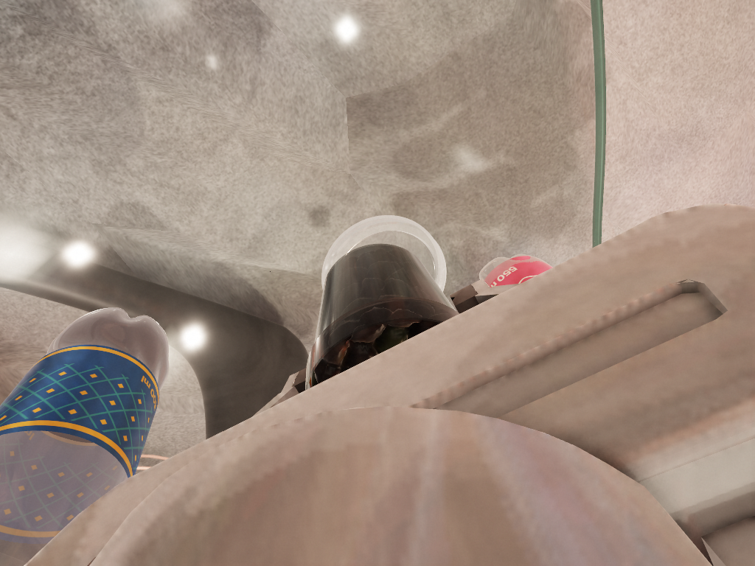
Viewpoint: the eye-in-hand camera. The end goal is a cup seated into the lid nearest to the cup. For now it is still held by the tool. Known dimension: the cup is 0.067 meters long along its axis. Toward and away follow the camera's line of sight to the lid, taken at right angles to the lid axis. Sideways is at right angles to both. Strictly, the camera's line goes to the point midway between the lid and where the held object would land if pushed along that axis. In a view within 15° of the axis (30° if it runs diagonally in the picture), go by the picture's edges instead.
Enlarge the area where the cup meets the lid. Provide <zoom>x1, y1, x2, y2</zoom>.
<zoom>230, 150, 480, 400</zoom>
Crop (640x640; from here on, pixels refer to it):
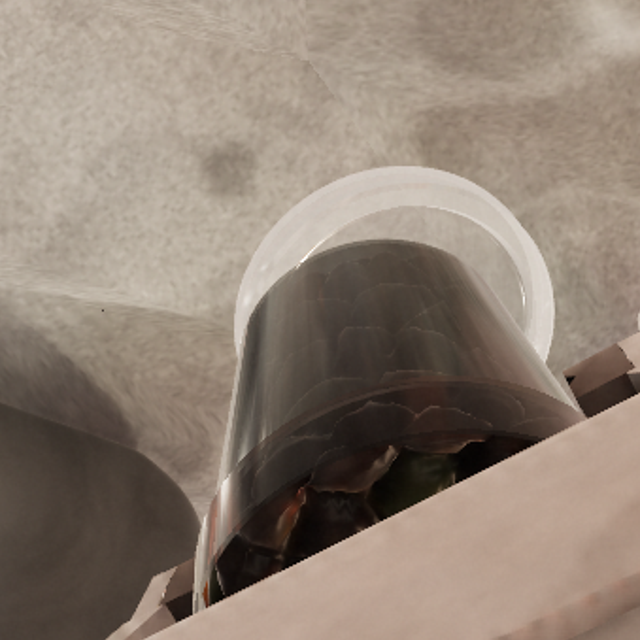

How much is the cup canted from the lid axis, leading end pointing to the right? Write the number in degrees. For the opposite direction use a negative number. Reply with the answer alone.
9

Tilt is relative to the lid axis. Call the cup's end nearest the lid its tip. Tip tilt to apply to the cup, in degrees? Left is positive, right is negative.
+9°

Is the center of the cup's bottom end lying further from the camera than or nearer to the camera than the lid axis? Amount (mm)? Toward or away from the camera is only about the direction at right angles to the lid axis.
13.9 mm nearer

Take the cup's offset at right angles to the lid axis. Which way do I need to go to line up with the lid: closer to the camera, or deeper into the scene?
Deeper into the scene.

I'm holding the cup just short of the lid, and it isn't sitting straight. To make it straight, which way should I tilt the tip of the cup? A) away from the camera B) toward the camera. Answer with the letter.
A

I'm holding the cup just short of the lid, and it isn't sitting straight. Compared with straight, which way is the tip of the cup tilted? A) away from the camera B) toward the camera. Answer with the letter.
B
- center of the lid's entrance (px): [405, 340]
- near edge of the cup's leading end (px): [309, 253]
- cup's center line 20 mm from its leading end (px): [389, 418]
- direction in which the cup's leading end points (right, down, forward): [-0.13, -0.53, 0.84]
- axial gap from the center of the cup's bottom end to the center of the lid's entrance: 24.1 mm
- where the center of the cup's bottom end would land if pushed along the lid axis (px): [347, 306]
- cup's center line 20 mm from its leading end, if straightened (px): [402, 405]
